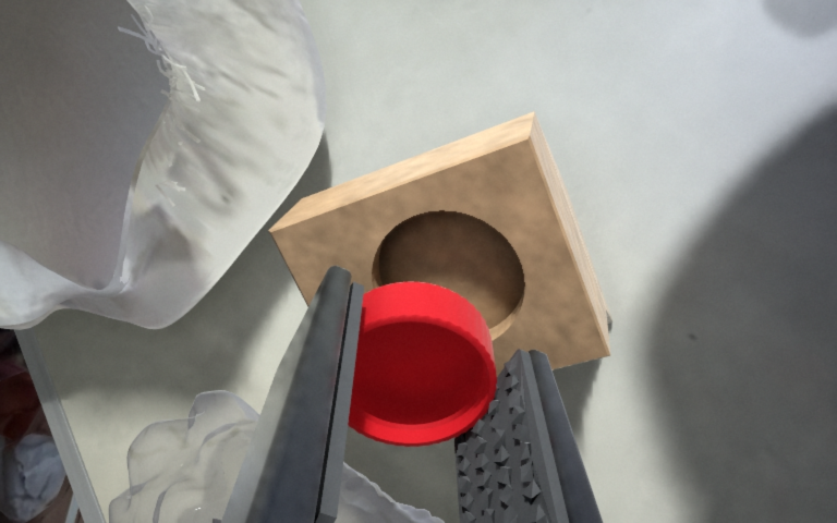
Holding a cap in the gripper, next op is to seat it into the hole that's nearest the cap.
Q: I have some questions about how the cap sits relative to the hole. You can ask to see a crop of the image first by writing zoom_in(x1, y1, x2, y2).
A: zoom_in(270, 80, 620, 430)
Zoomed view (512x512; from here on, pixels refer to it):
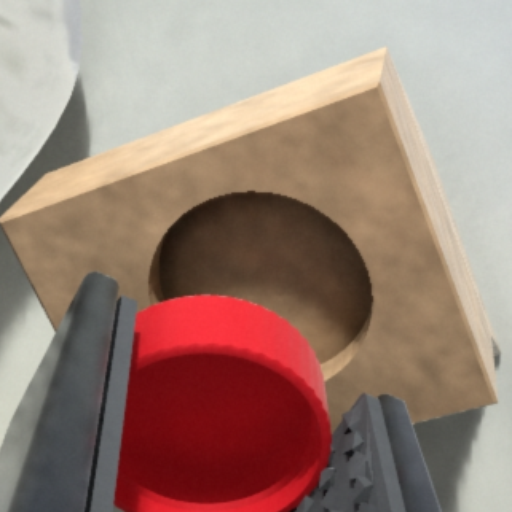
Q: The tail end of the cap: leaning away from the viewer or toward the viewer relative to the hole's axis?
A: Away
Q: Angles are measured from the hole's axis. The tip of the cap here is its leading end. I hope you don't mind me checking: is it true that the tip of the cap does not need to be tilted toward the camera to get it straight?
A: Yes
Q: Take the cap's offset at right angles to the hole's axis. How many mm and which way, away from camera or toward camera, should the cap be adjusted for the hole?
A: 1.4 mm away from the camera.
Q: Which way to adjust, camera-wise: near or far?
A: Far.
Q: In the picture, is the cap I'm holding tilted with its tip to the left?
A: Yes
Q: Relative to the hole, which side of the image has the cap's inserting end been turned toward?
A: Left
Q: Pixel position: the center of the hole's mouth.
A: (258, 297)
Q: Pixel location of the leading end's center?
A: (206, 388)
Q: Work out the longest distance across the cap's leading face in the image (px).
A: 234 px
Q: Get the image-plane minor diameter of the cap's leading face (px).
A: 185 px
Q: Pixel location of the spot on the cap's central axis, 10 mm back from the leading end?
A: (205, 439)
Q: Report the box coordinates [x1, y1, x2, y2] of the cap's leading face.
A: [90, 290, 323, 475]
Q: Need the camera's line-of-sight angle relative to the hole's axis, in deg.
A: 27°
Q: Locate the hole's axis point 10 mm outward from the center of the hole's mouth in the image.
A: (247, 326)
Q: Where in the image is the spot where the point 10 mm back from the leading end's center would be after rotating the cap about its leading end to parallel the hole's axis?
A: (190, 430)
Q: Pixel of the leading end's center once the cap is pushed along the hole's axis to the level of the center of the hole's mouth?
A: (247, 285)
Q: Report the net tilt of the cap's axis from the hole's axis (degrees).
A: 13°
